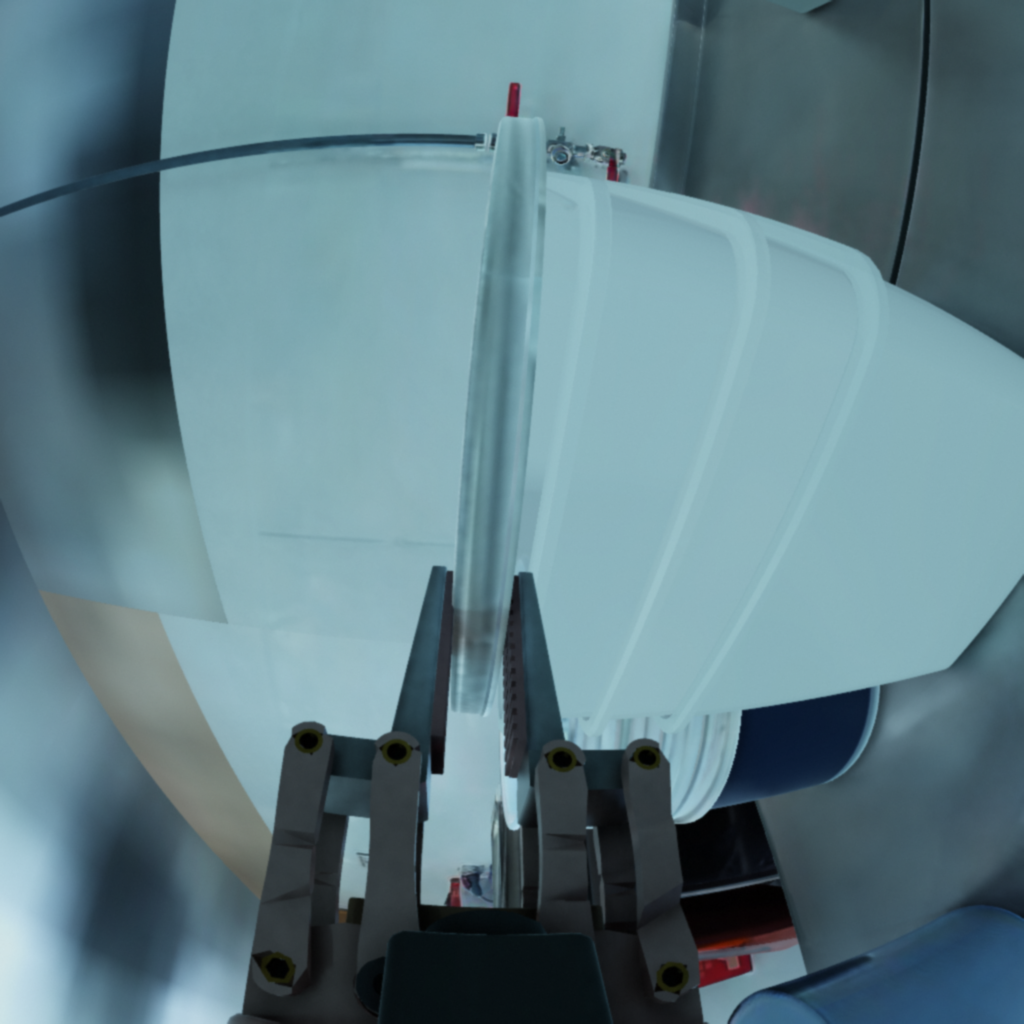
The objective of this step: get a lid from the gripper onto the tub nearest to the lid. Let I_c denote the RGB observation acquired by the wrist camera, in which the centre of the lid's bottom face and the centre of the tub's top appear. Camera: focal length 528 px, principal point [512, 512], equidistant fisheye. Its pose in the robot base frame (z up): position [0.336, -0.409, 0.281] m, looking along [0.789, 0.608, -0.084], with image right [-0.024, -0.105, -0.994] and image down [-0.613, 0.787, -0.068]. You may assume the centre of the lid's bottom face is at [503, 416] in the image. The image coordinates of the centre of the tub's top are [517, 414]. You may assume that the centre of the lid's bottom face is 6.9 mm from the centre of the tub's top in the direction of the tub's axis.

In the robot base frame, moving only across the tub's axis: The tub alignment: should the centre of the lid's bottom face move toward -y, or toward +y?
-y
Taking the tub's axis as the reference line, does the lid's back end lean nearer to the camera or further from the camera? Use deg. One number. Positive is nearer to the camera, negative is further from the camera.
-0.5
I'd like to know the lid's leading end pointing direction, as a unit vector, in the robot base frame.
[-0.01, 0.00, -1.00]
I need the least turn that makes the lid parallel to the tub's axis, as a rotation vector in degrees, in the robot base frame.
[0, -1, 0]
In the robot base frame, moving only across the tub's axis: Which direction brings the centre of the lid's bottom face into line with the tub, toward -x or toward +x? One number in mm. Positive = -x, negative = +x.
-1.3
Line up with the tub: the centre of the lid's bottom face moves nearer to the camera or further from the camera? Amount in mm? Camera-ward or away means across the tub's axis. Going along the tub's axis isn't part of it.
Can't tell exactly from this view: probably between 16.0 mm nearer and 11.0 mm further. A closer look or another angle would help.
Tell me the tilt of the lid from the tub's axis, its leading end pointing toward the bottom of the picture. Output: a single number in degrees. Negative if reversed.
0.4
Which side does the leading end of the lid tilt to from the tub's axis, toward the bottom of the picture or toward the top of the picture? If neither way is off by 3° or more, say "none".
none
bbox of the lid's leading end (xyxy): [481, 117, 546, 714]
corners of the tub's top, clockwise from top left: [531, 169], [596, 184], [497, 751], [496, 477]
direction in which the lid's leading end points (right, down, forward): [0.99, 0.08, 0.08]
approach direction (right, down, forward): [0.99, 0.07, 0.08]
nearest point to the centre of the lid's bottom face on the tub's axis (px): [503, 413]
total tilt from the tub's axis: 0.7°
